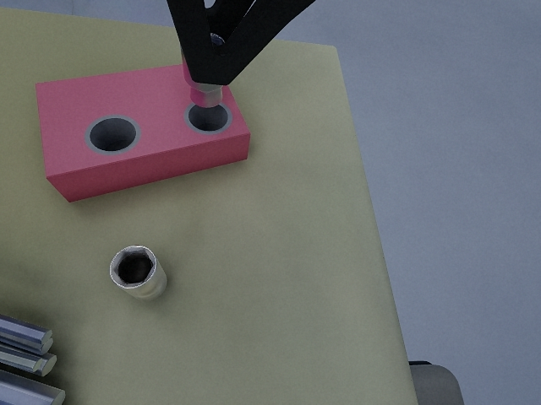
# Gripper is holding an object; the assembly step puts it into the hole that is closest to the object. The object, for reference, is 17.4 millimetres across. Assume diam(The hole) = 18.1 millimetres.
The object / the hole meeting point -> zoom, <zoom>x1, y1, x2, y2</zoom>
<zoom>170, 60, 270, 160</zoom>
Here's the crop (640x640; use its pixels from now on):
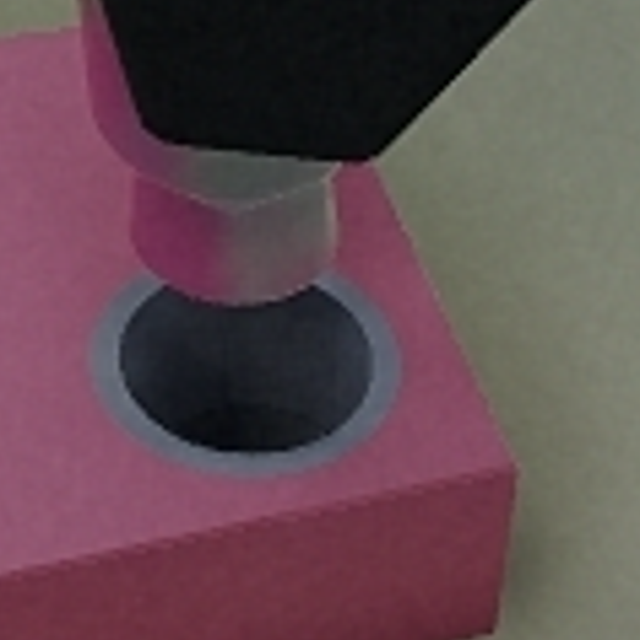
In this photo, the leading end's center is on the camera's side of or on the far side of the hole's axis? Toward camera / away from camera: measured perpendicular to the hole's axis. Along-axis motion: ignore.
Far side
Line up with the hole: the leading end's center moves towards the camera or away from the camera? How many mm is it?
4.0 mm towards
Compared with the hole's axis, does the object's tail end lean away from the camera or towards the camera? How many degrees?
0.1 degrees away
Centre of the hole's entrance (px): (247, 358)
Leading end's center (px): (234, 231)
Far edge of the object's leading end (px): (231, 159)
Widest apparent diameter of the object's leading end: 210 px
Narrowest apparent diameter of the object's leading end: 146 px
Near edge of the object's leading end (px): (237, 306)
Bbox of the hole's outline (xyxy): [119, 268, 372, 454]
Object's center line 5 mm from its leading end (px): (231, 174)
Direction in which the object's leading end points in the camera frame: [-0.15, 0.46, 0.87]
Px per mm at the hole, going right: 14.0
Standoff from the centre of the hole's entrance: 8.3 mm
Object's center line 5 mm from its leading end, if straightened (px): (231, 174)
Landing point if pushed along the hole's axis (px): (238, 317)
